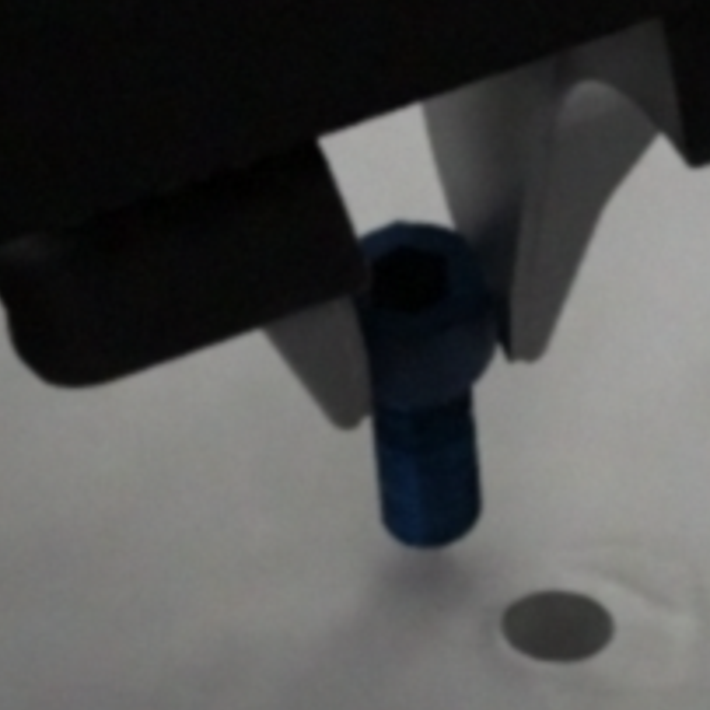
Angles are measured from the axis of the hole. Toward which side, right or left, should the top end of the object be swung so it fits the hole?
right
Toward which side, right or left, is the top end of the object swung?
left
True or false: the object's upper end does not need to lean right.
false
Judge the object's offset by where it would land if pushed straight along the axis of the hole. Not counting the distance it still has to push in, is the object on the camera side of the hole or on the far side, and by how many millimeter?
On the far side, 8 mm.
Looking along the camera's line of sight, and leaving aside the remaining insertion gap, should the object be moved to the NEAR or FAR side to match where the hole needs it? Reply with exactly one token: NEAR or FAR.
NEAR
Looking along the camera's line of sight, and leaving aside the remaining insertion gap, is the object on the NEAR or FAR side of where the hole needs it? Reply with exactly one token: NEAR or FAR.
FAR
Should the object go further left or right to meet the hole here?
right
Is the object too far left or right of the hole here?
left
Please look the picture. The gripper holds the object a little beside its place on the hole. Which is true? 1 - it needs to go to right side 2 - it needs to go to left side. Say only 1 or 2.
1
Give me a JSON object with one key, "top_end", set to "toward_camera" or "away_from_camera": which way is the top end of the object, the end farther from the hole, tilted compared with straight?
{"top_end": "toward_camera"}
